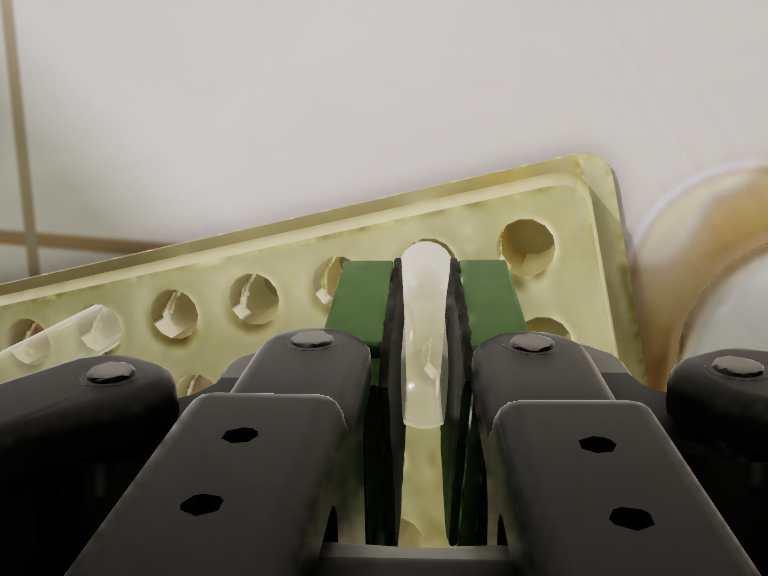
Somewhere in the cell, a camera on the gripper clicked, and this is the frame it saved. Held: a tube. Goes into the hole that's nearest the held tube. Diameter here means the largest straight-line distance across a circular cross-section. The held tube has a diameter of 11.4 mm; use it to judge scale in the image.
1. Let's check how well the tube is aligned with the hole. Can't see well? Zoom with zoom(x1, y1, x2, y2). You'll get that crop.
zoom(340, 200, 500, 360)
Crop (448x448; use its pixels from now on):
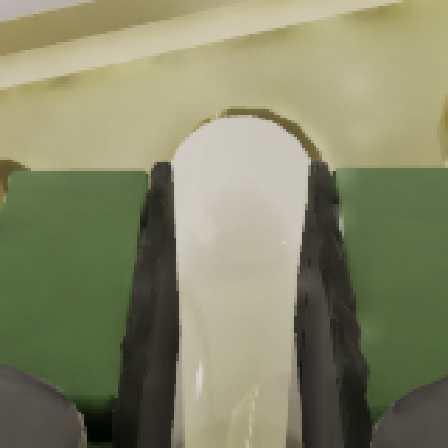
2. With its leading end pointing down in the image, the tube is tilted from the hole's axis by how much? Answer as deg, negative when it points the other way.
0
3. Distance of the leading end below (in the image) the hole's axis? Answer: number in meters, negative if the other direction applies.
-0.0007
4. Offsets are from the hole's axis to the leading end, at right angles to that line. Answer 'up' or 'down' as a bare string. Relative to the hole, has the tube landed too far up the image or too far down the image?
up
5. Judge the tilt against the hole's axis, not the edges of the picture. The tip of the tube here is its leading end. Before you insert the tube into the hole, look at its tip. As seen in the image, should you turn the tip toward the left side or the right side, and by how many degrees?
The right side, 11 degrees
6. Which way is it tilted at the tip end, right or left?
left
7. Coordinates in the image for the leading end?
(240, 187)
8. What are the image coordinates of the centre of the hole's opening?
(249, 184)
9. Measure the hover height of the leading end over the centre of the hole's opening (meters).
0.0036 m
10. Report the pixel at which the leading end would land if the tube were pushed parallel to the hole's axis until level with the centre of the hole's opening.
(249, 176)
